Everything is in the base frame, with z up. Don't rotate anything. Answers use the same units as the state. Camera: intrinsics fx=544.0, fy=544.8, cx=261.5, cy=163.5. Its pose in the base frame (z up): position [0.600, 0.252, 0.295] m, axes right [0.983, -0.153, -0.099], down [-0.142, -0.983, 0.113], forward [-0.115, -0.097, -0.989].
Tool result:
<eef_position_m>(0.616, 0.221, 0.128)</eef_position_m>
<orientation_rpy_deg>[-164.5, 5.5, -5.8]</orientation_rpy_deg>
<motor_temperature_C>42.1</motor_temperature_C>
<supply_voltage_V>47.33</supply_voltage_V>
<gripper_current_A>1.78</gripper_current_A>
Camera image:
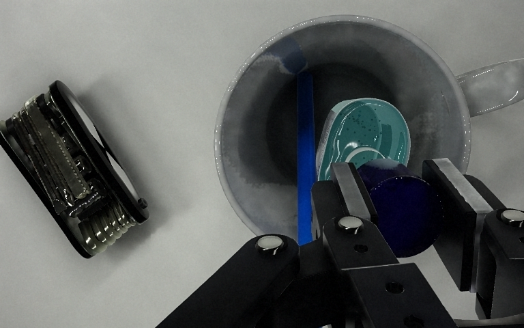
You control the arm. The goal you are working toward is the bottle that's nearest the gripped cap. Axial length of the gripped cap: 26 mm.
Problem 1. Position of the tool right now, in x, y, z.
(0.616, 0.221, 0.128)

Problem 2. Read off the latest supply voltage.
47.33 V

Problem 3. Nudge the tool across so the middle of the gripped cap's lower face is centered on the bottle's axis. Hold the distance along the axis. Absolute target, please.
(0.614, 0.226, 0.128)
